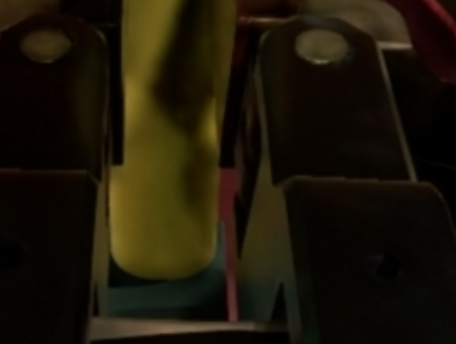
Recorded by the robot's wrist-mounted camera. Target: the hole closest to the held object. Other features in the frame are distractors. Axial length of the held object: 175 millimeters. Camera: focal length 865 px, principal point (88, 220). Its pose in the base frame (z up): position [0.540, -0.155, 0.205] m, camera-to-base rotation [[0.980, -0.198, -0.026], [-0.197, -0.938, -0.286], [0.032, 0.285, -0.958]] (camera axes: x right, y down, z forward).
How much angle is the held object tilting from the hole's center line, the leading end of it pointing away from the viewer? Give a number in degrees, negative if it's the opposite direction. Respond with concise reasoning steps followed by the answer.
Leading end at (162, 274)
50 mm back along its center line: (166, 68)
If it were straight, that would be at (134, 80)
The difference has a component of 7.5 px away from the viewer
At about 4.07 px/mm, that's 7.5 / 4.07 = 1.8 mm
Its rear end leans asin(1.8 / 50) = 2° that way, so its leading end points toward the viewer
Answer: -2
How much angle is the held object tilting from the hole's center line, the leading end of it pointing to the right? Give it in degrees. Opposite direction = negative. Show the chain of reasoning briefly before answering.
Leading end at (162, 274)
50 mm back along its center line: (166, 68)
If it were straight, that would be at (134, 80)
The difference has a component of 34.4 px to the right
At about 6.39 px/mm, that's 34.4 / 6.39 = 5.4 mm
Its rear end leans asin(5.4 / 50) = 6° that way, so its leading end points to the left
Answer: -6
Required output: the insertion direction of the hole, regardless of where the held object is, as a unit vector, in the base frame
[0.00, -0.86, -0.52]
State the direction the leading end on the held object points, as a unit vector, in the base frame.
[-0.11, -0.87, -0.49]
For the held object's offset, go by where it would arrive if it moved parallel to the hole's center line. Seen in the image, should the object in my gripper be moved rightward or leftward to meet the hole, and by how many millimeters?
Leftward, 6.3 mm
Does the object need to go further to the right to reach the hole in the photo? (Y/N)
N
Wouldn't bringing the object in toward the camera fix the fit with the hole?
No
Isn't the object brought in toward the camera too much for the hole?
Yes
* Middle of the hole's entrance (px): (129, 268)
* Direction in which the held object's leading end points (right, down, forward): [0.05, 0.70, 0.72]
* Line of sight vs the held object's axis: 41°
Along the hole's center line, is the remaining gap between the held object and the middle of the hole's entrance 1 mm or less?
Yes
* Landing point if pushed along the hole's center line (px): (162, 277)
